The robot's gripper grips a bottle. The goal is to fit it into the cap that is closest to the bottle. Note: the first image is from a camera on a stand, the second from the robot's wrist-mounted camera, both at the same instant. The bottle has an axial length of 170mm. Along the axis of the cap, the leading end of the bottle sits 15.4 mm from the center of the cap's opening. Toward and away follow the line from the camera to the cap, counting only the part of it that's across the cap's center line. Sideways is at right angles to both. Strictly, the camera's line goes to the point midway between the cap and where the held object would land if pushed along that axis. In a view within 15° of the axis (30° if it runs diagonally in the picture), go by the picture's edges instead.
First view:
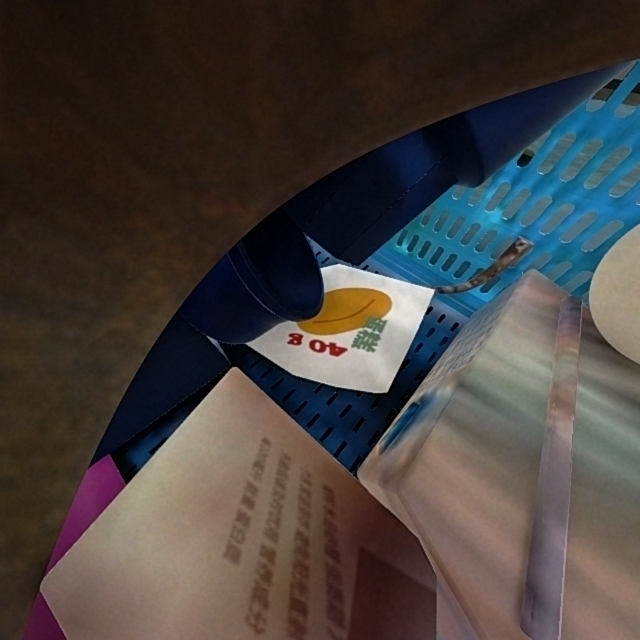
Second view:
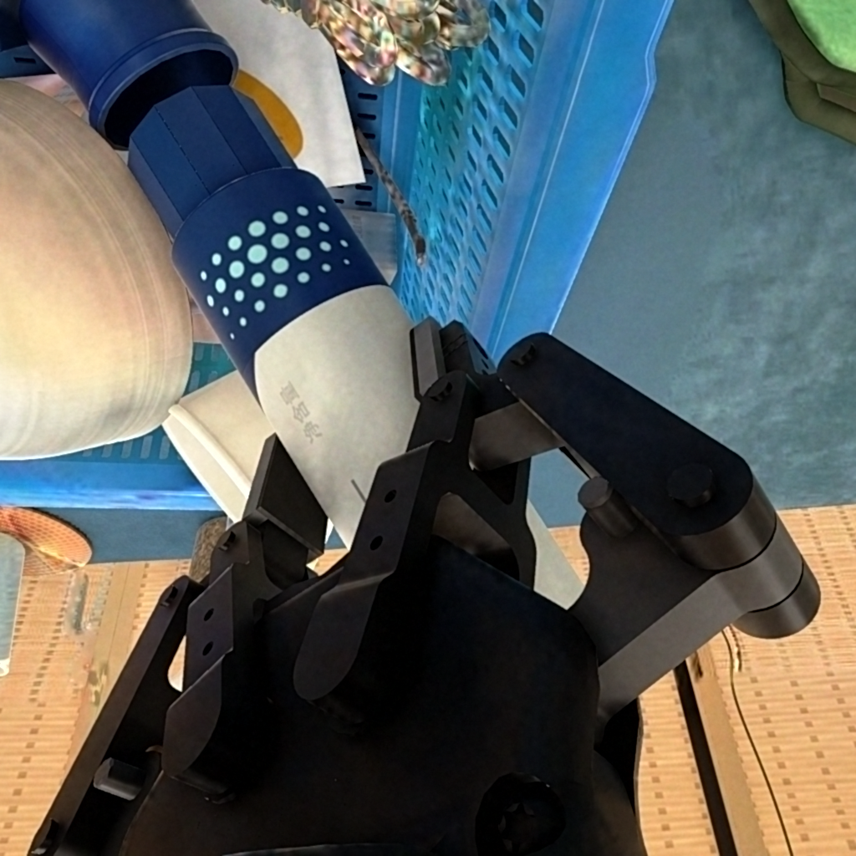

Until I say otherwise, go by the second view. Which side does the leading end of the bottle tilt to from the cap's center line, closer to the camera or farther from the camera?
Farther

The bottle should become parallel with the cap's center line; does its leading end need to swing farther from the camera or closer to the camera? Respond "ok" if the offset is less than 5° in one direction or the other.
Closer

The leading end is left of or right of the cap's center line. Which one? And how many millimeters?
Left, 0.6 mm

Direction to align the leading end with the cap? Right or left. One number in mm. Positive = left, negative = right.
-0.6

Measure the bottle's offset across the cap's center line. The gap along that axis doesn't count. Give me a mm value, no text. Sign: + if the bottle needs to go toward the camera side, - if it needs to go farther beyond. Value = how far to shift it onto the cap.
-6.2

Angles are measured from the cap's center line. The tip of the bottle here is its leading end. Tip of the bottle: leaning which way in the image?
Right
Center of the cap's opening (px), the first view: [288, 252]
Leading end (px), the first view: [317, 210]
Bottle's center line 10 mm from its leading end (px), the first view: [341, 181]
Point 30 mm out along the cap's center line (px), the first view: [372, 204]
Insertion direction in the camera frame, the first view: [-0.85, 0.31, 0.43]
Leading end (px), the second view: [197, 143]
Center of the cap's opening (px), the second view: [171, 101]
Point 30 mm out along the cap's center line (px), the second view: [233, 191]
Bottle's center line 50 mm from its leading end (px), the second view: [286, 283]
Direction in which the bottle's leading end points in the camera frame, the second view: [-0.54, -0.84, 0.07]
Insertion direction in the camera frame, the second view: [-0.55, -0.81, -0.22]
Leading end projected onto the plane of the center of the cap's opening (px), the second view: [163, 94]
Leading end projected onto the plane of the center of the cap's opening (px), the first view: [277, 235]
